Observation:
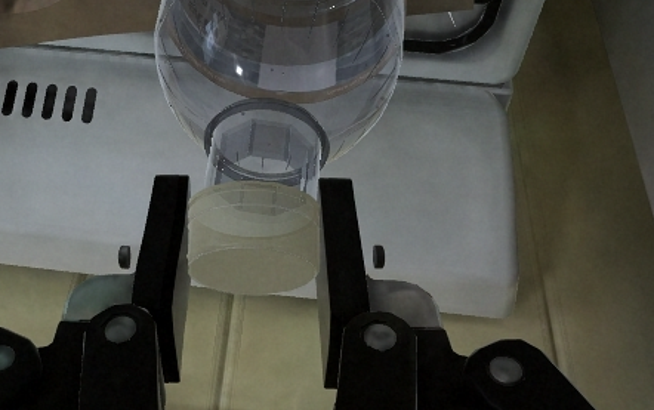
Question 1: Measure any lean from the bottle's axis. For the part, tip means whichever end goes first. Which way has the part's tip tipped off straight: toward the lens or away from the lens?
Toward the lens, by 12°.

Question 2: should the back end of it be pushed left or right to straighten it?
left

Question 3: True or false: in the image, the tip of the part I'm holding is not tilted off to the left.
False

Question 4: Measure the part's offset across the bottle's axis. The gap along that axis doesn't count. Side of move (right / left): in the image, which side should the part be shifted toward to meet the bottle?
Right

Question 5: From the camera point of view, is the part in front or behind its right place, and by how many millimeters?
In front, 4.3 mm
